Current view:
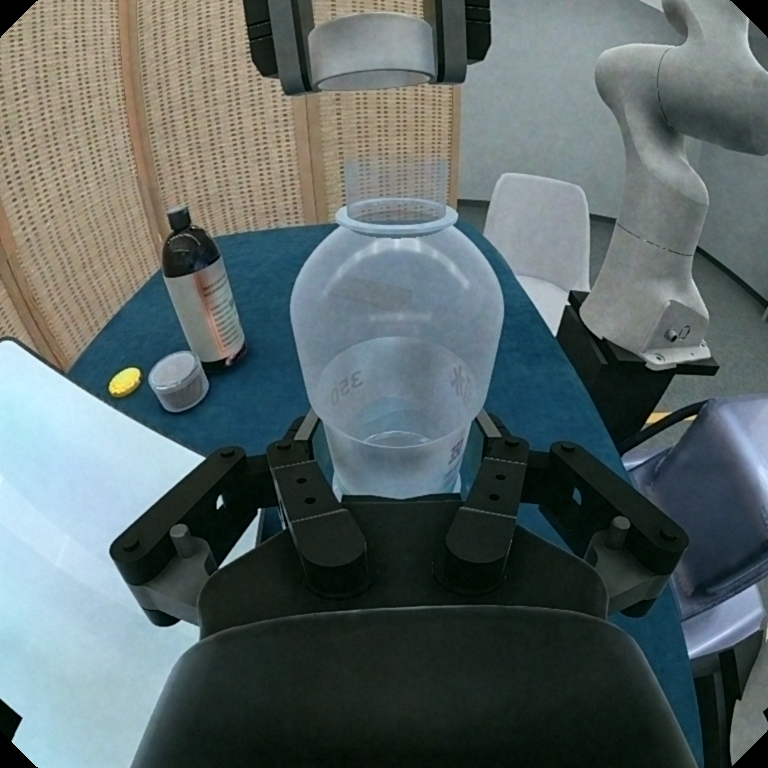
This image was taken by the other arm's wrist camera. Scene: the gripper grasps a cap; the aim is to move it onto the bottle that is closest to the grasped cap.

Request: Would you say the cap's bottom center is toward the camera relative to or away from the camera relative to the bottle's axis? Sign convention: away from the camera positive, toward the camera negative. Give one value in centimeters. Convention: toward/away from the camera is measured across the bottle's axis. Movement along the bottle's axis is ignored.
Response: 0.76
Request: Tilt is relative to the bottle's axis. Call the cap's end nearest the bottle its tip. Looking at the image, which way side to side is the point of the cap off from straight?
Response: Right
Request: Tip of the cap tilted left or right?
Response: Right
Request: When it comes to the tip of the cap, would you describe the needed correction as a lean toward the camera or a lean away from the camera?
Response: Away
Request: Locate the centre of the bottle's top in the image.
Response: (396, 210)
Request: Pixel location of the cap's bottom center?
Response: (373, 81)
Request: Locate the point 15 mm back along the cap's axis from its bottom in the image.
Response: (369, 29)
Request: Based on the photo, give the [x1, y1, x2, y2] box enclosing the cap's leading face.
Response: [312, 69, 435, 91]
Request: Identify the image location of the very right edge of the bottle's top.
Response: (457, 211)
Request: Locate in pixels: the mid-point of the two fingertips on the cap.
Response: (372, 60)
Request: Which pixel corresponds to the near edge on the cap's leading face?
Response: (371, 70)
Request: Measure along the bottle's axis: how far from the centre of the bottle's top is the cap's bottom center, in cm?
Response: 3.43 cm
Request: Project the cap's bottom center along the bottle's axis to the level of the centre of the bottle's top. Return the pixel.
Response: (377, 204)
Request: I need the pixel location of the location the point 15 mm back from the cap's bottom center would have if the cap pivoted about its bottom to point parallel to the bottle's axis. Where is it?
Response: (372, 28)
